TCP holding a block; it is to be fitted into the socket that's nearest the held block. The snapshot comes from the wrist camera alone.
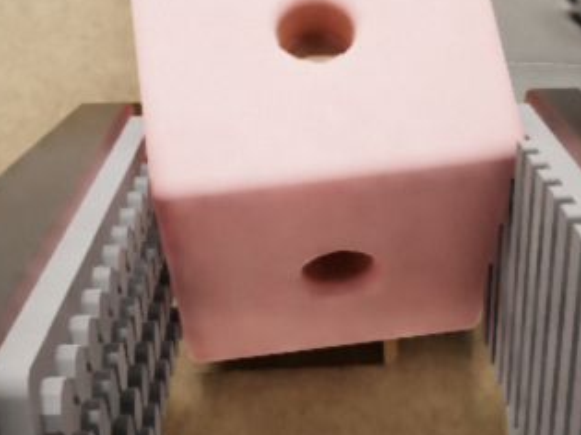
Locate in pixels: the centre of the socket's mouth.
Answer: [251, 232]
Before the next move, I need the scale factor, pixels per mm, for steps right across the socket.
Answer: 9.2
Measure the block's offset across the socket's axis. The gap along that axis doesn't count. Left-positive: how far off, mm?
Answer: -7.0 mm
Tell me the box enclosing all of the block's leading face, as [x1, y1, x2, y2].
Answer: [163, 95, 480, 368]
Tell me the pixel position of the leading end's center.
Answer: [316, 225]
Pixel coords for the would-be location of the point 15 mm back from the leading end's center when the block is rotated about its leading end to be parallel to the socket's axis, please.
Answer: [318, 177]
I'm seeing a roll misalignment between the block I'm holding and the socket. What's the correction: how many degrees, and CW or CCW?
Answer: 5.1° CW
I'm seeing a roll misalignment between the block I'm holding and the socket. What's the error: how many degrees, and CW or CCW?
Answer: 5.1° CCW
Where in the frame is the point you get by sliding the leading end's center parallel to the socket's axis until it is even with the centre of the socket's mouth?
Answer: [315, 236]
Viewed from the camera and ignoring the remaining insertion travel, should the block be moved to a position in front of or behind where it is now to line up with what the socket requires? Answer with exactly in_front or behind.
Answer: behind
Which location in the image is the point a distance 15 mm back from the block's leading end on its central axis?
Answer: [315, 135]
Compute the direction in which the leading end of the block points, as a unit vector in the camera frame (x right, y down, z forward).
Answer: [0.01, 0.36, 0.93]
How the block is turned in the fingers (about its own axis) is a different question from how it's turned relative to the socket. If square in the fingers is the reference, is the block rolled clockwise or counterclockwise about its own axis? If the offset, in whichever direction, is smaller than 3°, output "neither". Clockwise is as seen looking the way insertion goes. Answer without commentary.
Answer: Counterclockwise
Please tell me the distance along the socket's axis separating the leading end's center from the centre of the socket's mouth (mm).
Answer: 4.3 mm
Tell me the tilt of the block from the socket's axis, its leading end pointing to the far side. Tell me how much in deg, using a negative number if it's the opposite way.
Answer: -16.1
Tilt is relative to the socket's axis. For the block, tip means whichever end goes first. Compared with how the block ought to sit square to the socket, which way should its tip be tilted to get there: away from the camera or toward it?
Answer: Away from the camera
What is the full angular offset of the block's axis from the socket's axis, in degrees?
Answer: 16.1°
